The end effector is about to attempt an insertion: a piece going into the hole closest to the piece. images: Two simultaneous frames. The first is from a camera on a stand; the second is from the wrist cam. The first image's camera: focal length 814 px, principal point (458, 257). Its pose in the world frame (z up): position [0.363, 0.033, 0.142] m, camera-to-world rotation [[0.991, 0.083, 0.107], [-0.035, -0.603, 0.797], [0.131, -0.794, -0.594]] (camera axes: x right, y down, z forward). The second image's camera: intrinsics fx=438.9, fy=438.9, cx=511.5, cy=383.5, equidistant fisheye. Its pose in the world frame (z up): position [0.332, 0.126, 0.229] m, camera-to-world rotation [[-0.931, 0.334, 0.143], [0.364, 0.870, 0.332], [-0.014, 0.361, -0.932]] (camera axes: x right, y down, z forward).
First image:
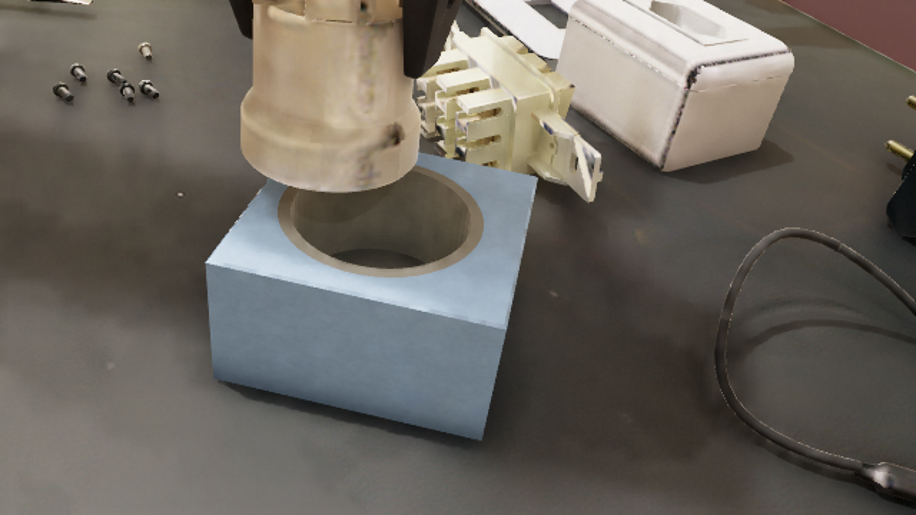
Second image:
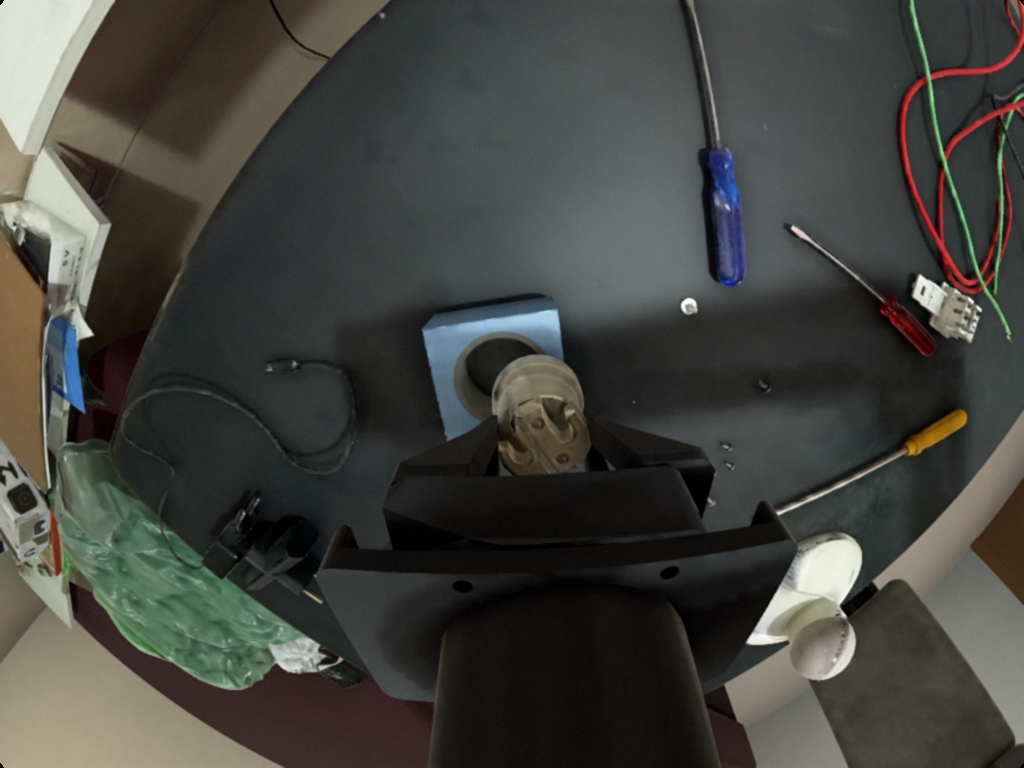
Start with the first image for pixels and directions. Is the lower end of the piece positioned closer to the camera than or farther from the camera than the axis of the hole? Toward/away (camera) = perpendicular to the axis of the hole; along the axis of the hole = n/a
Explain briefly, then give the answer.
The first image: leading end at (330, 150), hole at (382, 212)
The second image: leading end at (536, 396), hole at (503, 381)
Let g be the gap along the axis, d the offset away from the first image's camera, and s the offset to the right in the first image
s ≈ -12.9 mm
In the first image it looks 13.3 mm out along the axis: 0.83 g + 0.56 d + 0.02 s = 13.3
In the second image it looks 5.6 mm out along the axis: 0.36 g + 0.82 d + 0.44 s = 5.6
Solving: g = 10.0 mm, d = 9.3 mm
=> farther
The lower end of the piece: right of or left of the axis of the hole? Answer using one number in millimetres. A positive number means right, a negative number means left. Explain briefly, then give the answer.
Leading end at (330, 150), hole at (382, 212)
Gap along the axis ≈ 10.1 mm
Pushed straight in, it lands at (329, 186)
Its miss has a component of 54.8 px left
Scale that way ≈ 4.25 px/mm
Offset = 54.8 / 4.25 = 12.9 mm
=> -12.9
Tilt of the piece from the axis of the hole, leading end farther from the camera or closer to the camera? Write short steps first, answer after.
If it were straight, the piece would be seen about 60° from end-on
It's seen about 63° from end-on
Its back end leans 63 - 60 = 3° farther from the camera, so its leading end points closer to the camera
=> closer
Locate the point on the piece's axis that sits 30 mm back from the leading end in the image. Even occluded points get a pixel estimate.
(336, 24)
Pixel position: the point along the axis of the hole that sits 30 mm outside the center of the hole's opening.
(393, 95)
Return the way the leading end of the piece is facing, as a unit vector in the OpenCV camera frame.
[-0.13, 0.82, 0.55]
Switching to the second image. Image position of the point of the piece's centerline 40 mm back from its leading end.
(542, 442)
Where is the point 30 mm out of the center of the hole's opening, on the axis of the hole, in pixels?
(501, 406)
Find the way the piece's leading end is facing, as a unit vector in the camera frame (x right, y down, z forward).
[0.00, -0.40, 0.91]
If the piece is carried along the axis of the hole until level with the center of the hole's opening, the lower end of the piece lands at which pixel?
(535, 388)
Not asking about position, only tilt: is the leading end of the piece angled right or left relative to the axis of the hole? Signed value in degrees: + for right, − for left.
-1
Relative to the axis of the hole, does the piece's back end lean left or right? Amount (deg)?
right, 1°
